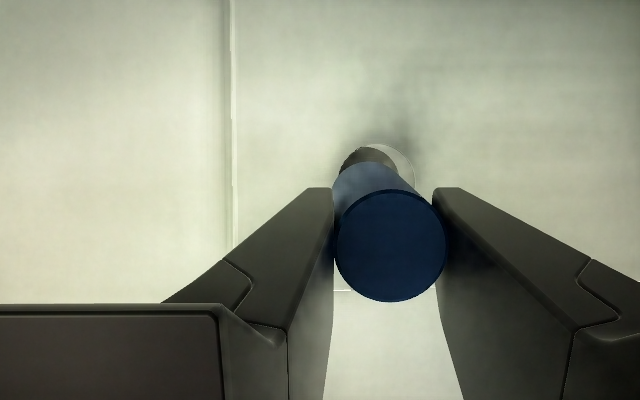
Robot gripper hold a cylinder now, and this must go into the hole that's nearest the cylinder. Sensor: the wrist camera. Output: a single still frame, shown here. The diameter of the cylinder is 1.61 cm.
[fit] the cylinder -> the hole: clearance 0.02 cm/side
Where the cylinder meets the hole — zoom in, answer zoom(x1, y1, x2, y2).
zoom(230, 50, 490, 310)
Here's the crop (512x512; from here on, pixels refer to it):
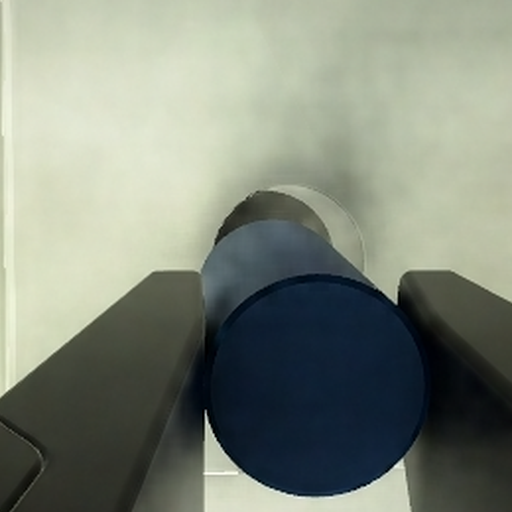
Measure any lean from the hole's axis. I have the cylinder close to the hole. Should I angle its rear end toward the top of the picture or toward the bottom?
Top
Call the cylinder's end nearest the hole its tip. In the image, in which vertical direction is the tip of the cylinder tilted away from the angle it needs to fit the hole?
Up
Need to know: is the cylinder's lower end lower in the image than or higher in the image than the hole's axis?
lower
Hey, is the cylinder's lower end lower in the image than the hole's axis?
yes
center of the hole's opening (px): (288, 261)
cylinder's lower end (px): (272, 295)
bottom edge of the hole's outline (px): (288, 338)
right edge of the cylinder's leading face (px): (348, 296)
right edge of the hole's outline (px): (363, 261)
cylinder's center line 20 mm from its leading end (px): (286, 324)
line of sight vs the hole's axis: 12 degrees
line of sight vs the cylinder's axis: 9 degrees
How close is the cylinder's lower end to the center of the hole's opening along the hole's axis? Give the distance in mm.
Can't tell exactly from nearly end-on: about 4 to 20 mm. A side view would help.
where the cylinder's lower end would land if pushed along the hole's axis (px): (261, 293)
